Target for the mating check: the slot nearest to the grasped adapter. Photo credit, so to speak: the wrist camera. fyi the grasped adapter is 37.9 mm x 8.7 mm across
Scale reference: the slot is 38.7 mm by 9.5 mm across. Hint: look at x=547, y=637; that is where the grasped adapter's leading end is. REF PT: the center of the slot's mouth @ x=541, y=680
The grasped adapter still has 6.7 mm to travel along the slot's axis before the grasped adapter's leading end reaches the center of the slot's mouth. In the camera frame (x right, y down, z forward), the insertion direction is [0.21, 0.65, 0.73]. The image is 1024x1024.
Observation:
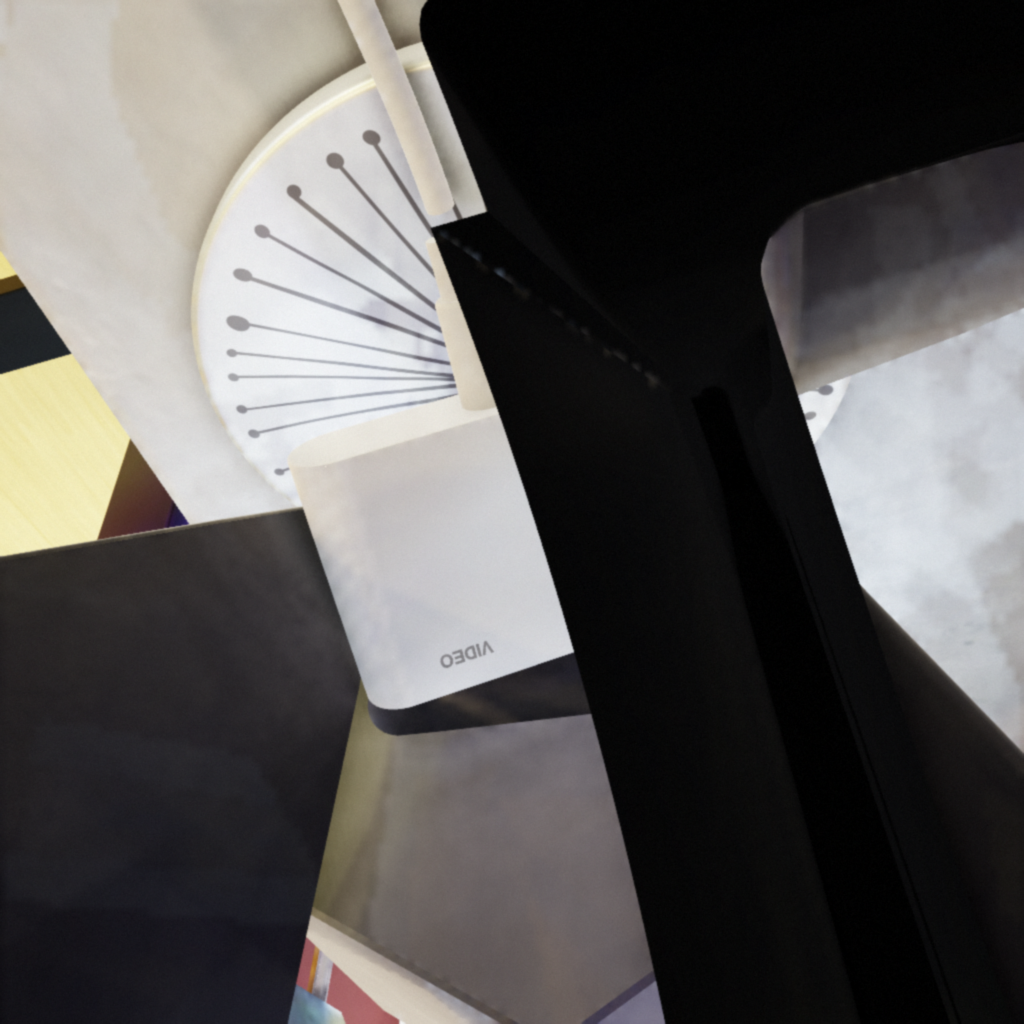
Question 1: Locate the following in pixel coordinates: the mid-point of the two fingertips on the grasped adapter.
x=506, y=493
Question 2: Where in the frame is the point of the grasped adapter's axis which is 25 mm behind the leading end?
x=491, y=410
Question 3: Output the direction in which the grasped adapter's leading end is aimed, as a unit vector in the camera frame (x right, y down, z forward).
[0.22, 0.88, 0.41]
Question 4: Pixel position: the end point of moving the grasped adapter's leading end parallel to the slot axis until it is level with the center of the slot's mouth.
x=558, y=672
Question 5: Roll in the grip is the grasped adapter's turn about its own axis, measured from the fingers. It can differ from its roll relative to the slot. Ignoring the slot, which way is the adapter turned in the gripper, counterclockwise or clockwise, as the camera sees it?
It's turned counterclockwise in the gripper.
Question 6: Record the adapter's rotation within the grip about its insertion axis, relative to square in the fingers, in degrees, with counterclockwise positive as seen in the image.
+22.6°
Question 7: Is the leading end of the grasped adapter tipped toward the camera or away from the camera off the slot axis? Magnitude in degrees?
toward, 22.4°
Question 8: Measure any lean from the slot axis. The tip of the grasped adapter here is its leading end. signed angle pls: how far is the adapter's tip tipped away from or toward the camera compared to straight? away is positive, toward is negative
-22.4°
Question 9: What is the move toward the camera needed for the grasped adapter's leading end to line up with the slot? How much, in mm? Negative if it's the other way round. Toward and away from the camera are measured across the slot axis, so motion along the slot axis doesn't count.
0
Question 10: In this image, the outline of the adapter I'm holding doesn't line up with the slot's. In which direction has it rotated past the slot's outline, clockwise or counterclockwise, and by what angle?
Counterclockwise, 18.9°.
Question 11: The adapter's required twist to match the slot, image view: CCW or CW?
CW
